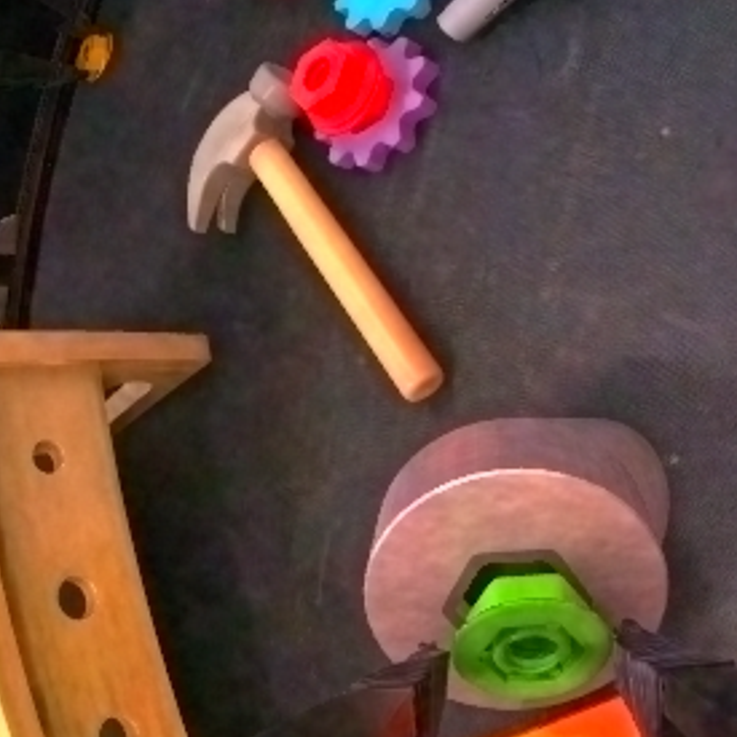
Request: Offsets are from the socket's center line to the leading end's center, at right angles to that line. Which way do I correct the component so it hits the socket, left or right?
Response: left
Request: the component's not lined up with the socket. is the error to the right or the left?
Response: to the right
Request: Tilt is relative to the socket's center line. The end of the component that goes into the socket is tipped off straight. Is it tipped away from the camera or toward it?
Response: toward
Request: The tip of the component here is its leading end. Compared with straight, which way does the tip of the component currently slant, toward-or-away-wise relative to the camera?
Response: Toward the camera
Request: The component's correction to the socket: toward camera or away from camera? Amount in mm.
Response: Away from camera, 2 mm.
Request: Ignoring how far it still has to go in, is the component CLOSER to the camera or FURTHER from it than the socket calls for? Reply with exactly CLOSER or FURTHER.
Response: CLOSER
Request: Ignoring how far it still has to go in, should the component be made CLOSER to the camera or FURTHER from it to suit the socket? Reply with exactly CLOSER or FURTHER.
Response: FURTHER
